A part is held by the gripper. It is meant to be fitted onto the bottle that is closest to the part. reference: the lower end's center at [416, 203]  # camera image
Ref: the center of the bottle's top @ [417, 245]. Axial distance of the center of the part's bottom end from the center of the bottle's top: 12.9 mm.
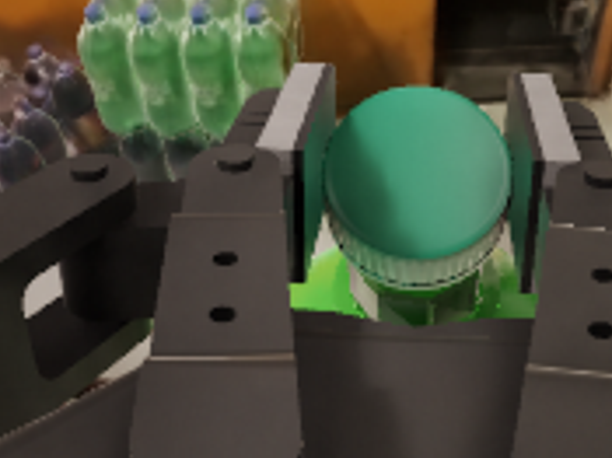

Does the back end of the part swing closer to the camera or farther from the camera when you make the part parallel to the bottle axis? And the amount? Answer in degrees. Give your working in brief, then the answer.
If it were straight, the part would be seen about 36° from end-on
It's seen about 20° from end-on
Its back end leans 36 - 20 = 16° closer to the camera, so its lower end points farther from the camera
Answer: Farther, 16°
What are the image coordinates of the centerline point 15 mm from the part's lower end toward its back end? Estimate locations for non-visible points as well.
[417, 170]
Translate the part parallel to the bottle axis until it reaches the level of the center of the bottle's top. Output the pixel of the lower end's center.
[416, 243]
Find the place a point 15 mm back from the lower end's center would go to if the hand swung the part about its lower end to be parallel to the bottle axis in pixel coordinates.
[417, 148]
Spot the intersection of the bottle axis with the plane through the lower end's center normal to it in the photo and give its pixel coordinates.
[418, 205]
